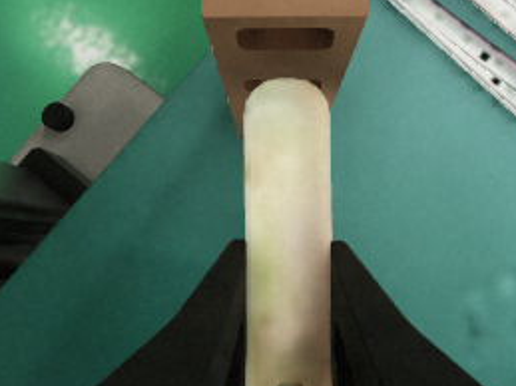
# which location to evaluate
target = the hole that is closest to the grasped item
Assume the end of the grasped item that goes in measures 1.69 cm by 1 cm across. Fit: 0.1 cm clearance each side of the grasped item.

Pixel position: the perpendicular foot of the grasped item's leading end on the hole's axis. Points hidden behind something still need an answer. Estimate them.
(285, 71)
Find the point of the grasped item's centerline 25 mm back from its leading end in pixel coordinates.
(287, 204)
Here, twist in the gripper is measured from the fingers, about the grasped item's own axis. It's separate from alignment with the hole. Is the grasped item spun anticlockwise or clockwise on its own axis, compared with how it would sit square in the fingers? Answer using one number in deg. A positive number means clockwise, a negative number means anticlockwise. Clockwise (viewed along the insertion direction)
2
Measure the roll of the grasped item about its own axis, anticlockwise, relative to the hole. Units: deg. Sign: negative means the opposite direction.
-2
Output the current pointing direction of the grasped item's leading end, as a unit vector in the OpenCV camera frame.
[0.00, -1.00, 0.05]
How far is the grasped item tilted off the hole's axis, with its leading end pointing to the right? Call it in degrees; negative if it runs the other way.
0
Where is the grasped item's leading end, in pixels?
(286, 78)
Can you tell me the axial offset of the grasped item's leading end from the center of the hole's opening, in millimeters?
6.4 mm
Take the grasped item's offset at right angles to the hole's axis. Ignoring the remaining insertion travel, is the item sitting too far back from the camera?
Yes.
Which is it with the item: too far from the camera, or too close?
Too far from the camera, 5.2 mm.
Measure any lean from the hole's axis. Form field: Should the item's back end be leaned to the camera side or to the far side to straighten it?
The back end should be leaned 15° to the camera side.
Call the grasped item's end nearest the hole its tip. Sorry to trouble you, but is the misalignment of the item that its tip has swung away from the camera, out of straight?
No
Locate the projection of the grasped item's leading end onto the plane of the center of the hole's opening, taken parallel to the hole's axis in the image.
(286, 48)
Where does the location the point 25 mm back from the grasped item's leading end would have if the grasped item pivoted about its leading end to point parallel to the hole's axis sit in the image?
(287, 206)
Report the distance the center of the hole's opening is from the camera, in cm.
11.0 cm
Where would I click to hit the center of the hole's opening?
(285, 39)
